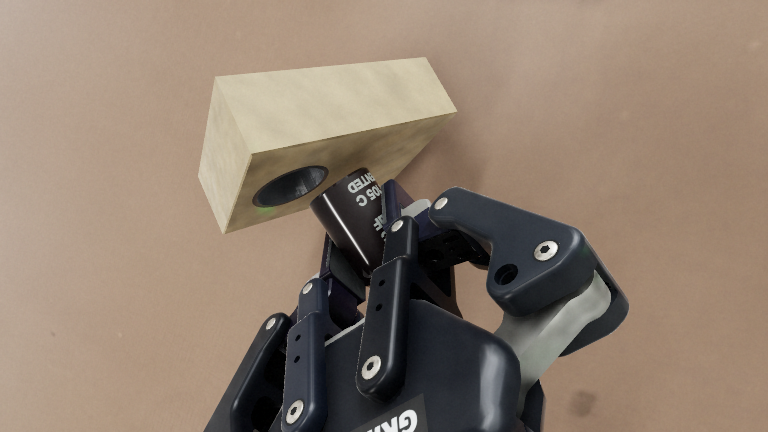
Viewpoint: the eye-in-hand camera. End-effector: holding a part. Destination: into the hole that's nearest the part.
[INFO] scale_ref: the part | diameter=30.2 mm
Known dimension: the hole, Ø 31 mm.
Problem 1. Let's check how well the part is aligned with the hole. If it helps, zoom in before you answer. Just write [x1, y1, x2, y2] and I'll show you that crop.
[200, 70, 420, 290]
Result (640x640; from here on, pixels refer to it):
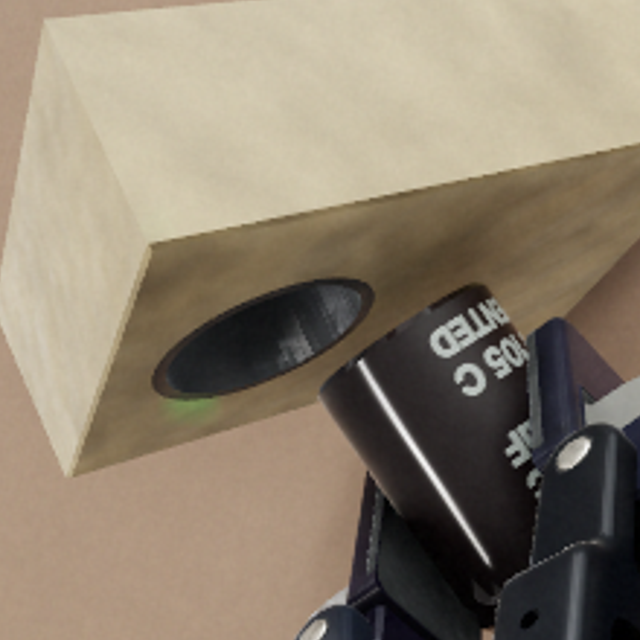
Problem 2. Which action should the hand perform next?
Swing the part's tail end 8.6° to the left and 11.9° toward the viewer, pivoting on its leading end. Shift the part 18.0 mm to the left and 1.2 mm away from the viewer. Then guide it straight in.
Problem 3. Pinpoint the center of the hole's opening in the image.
(266, 341)
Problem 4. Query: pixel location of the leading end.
(399, 336)
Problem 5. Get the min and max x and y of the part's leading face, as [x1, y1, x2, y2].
[313, 278, 482, 393]
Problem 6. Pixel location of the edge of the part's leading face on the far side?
(396, 348)
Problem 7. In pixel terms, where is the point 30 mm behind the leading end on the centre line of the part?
(513, 502)
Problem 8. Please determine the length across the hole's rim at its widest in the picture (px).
210 px
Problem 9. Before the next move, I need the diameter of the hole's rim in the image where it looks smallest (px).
72 px
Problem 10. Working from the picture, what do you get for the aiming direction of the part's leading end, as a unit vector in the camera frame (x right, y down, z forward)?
[-0.57, -0.82, -0.03]
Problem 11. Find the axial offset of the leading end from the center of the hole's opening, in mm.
8.5 mm
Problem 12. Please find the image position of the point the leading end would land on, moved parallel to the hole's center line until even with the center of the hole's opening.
(374, 288)
